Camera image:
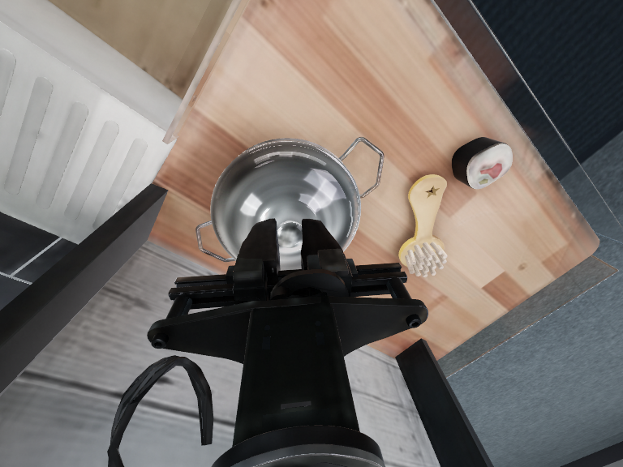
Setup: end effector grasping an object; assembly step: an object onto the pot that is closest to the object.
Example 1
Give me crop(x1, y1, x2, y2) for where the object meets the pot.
crop(160, 50, 450, 340)
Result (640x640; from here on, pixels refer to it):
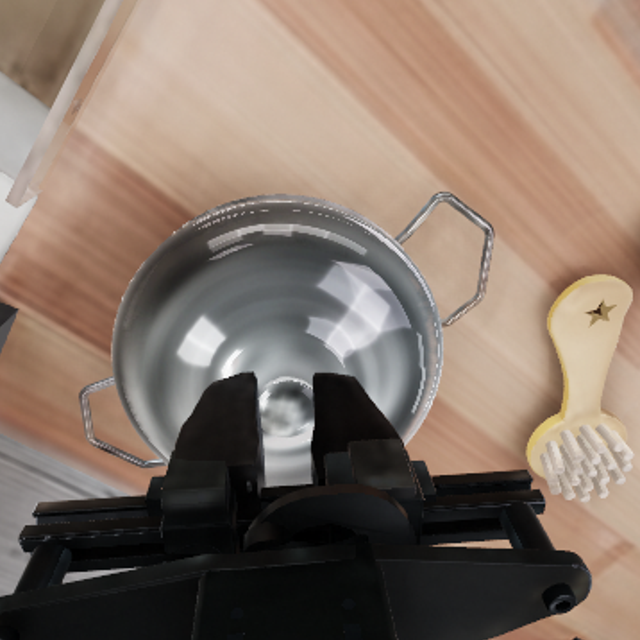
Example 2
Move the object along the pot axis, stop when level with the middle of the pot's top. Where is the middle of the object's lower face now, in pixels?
x=281, y=344
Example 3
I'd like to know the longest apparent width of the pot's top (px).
310 px
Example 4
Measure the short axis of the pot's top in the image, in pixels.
281 px
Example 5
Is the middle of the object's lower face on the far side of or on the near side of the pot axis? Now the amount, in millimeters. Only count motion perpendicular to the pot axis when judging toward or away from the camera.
Near side, 3.8 mm
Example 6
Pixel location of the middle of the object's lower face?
x=283, y=370
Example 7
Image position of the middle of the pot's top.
x=284, y=355
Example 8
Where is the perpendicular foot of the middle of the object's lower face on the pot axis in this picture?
x=287, y=381
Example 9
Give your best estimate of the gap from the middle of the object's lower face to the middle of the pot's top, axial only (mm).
16.7 mm
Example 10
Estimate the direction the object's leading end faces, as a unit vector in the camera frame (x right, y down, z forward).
[-0.13, -0.49, 0.86]
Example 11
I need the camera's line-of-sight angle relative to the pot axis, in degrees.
26°
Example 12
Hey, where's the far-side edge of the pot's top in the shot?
x=295, y=477
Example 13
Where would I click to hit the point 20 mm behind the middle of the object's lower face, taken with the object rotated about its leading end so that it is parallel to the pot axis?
x=286, y=407
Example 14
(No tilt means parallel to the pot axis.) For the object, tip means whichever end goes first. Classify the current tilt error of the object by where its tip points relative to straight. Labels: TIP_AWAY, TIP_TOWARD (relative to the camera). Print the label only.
TIP_AWAY
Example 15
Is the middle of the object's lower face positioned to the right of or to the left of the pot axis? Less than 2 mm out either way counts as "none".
none
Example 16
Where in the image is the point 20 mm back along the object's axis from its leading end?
x=288, y=405
